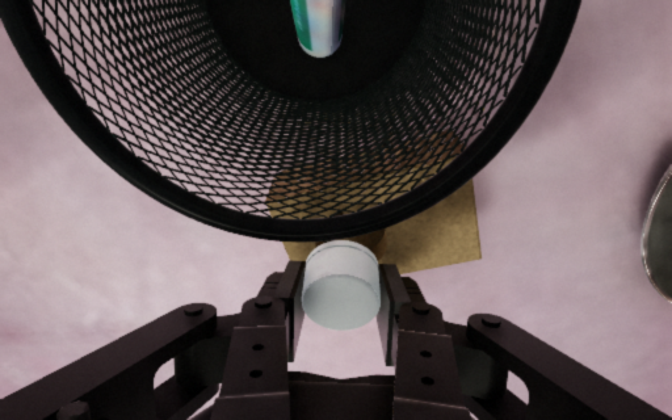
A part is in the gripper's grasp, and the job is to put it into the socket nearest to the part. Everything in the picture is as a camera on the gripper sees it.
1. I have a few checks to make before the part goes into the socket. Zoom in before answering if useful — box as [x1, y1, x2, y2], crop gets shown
[280, 180, 460, 360]
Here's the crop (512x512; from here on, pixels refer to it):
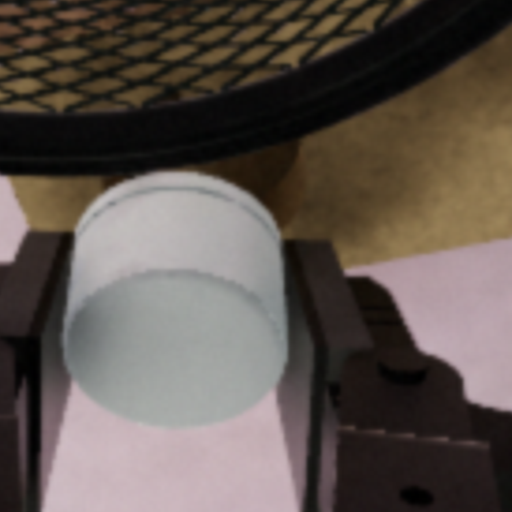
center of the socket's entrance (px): [204, 178]
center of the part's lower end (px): [177, 254]
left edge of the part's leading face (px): [72, 252]
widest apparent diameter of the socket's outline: 206 px
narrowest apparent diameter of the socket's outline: 168 px
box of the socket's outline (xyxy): [101, 89, 308, 258]
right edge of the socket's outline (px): [308, 180]
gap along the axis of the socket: 10.6 mm
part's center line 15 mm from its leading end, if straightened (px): [175, 328]
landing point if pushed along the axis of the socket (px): [179, 208]
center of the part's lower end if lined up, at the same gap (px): [204, 222]

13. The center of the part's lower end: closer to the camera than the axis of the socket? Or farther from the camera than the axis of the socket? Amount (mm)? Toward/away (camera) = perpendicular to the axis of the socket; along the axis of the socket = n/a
farther, 5.7 mm

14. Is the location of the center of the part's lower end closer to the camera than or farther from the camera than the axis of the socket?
farther

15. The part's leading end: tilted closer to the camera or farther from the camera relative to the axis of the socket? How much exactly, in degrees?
closer, 2°
